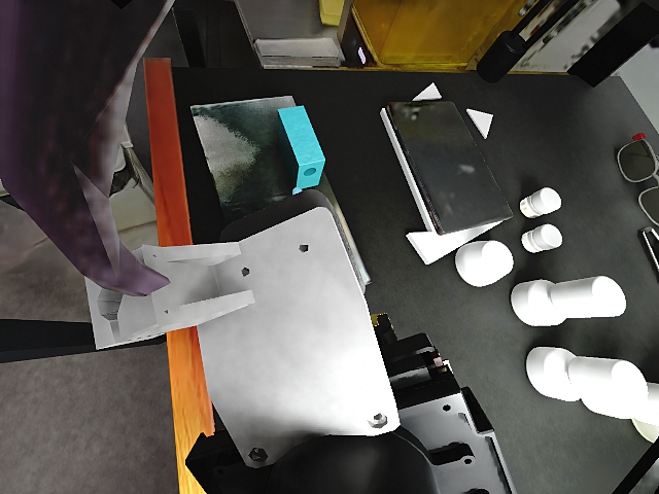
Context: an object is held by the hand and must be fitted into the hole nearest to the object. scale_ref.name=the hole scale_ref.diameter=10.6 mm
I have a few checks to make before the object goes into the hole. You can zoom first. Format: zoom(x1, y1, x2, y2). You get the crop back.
zoom(240, 120, 350, 230)
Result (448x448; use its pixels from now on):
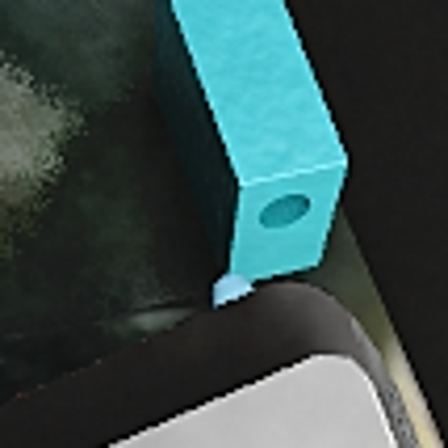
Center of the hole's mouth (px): (284, 211)
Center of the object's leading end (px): (228, 284)
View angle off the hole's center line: 61.1 deg
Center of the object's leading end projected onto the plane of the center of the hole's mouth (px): (213, 243)
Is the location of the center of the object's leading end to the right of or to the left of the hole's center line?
Left
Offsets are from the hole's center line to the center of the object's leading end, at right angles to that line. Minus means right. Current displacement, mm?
15.0 mm
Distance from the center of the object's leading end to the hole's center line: 15.1 mm
